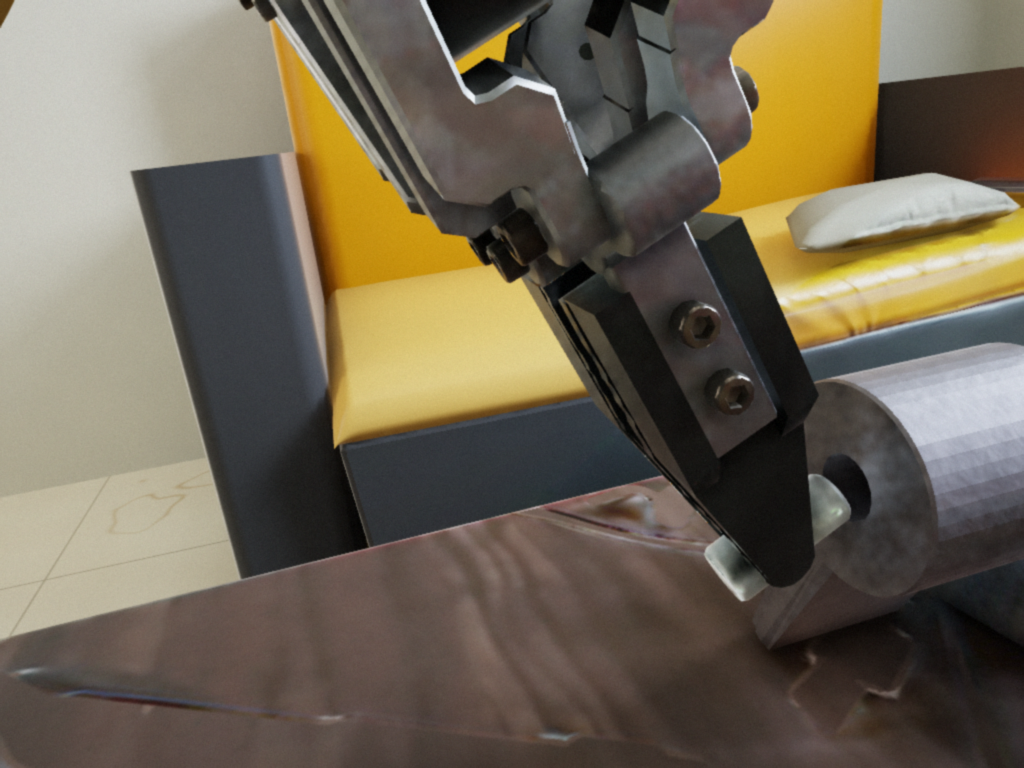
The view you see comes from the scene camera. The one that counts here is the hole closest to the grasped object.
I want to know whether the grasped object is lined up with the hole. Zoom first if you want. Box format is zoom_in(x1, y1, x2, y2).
zoom_in(680, 390, 950, 660)
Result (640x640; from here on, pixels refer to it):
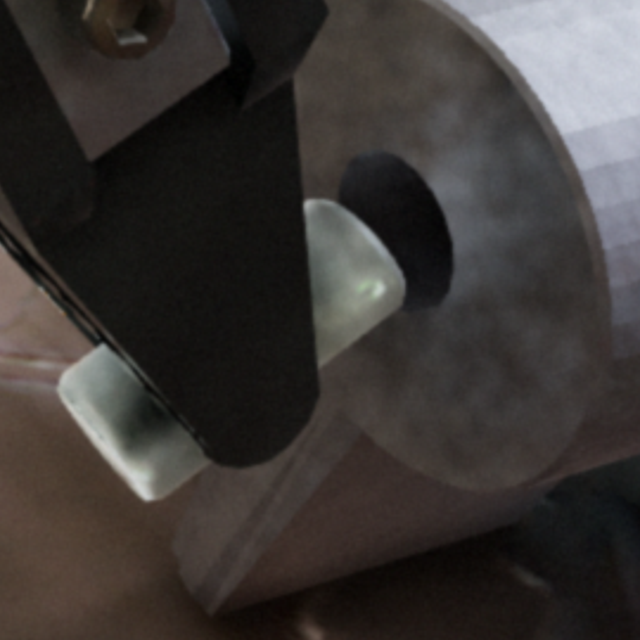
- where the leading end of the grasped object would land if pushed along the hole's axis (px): (399, 236)
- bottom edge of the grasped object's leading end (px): (409, 299)
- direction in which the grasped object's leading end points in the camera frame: [0.80, -0.59, 0.03]
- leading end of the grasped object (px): (363, 245)
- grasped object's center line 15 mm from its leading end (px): (187, 378)
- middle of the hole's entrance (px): (393, 231)

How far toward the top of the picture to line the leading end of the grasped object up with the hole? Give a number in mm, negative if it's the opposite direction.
0
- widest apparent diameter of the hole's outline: 172 px
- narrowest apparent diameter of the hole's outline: 101 px

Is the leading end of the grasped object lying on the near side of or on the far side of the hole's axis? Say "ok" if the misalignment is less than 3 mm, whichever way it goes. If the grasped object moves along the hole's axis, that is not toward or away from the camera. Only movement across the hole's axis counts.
ok

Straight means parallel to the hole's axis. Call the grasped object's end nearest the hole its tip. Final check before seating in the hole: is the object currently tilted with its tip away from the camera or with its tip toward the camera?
It is tilted with its tip 17.4° toward the camera.
